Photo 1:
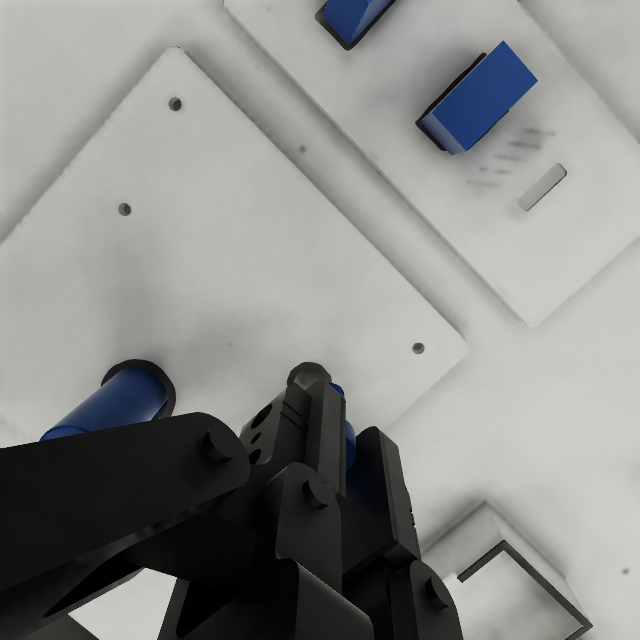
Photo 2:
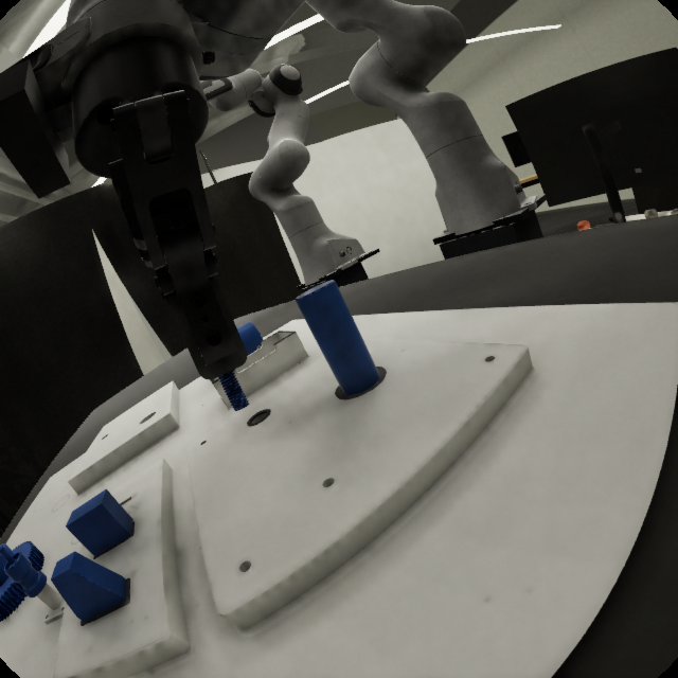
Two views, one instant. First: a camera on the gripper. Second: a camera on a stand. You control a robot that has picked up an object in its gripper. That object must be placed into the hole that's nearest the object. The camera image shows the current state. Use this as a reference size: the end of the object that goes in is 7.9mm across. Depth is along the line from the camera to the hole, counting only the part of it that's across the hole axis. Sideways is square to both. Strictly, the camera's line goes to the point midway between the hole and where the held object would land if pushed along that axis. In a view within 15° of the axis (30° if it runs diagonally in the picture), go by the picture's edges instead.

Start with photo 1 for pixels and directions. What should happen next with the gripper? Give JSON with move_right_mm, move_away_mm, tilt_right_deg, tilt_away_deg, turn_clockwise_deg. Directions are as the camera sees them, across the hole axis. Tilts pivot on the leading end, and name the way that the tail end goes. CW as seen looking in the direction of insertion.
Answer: {"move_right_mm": -5.8, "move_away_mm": 0.0, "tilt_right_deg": -1, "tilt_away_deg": -8, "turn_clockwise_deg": 0}
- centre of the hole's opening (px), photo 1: x=309, y=384
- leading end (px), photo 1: x=329, y=394
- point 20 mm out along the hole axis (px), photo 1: x=305, y=411
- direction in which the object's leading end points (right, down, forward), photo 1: [0.02, -0.37, 0.93]
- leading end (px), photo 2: x=241, y=407
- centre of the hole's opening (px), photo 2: x=258, y=417
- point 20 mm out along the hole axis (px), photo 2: x=235, y=380
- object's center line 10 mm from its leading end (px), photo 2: x=231, y=387
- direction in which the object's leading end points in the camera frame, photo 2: [0.40, 0.91, 0.12]
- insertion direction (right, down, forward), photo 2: [0.43, 0.86, 0.26]
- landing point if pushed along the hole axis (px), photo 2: x=249, y=419
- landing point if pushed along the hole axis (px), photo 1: x=330, y=385
